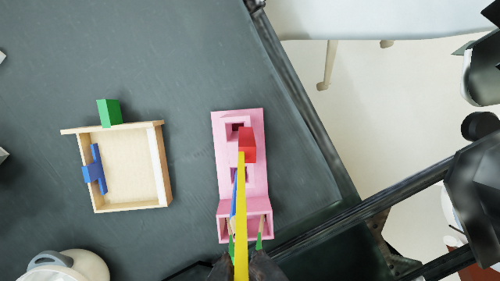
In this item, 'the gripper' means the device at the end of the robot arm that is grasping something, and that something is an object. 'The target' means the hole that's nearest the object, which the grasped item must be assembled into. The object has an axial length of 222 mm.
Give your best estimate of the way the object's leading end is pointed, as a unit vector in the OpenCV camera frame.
[-0.04, -0.33, 0.94]
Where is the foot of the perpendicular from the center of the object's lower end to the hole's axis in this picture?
(235, 132)
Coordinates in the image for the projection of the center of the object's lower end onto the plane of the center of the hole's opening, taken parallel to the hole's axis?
(245, 132)
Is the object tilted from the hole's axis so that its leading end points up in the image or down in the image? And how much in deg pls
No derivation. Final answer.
up, 9°
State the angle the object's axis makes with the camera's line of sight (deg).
17°
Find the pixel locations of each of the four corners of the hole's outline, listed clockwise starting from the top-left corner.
(225, 122), (244, 121), (246, 141), (226, 142)
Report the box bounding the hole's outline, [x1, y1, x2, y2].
[225, 121, 246, 142]
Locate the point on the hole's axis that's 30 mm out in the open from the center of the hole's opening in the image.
(234, 136)
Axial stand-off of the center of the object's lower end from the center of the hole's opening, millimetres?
Can't tell exactly when looking along the axis: about 0 to 7 mm. A look from the side would help.
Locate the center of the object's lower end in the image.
(245, 133)
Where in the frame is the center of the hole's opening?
(235, 132)
